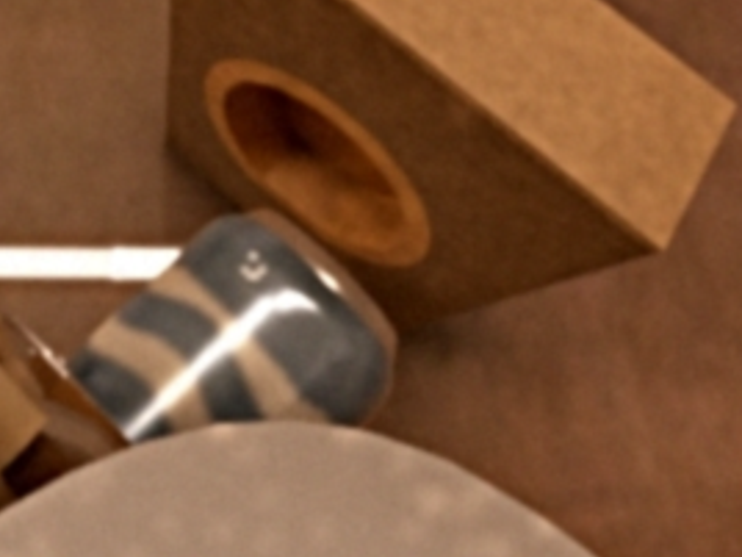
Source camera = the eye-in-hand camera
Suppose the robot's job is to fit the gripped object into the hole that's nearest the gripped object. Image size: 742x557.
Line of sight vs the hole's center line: 67 degrees
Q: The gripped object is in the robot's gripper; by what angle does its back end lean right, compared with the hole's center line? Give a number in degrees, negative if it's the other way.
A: -4
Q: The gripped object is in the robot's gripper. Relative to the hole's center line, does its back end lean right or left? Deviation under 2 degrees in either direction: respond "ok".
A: Left
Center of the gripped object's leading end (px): (326, 275)
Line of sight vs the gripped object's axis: 81 degrees
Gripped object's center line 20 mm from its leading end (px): (262, 342)
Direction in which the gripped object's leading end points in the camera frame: [0.70, -0.66, 0.28]
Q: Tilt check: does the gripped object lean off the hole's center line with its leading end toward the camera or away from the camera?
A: Toward
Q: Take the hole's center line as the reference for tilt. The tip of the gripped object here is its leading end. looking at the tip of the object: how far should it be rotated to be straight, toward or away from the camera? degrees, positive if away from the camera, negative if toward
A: +9°
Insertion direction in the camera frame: [0.62, -0.66, 0.43]
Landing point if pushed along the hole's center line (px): (368, 222)
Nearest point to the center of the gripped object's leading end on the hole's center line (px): (263, 220)
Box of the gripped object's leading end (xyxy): [259, 205, 399, 345]
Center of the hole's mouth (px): (308, 170)
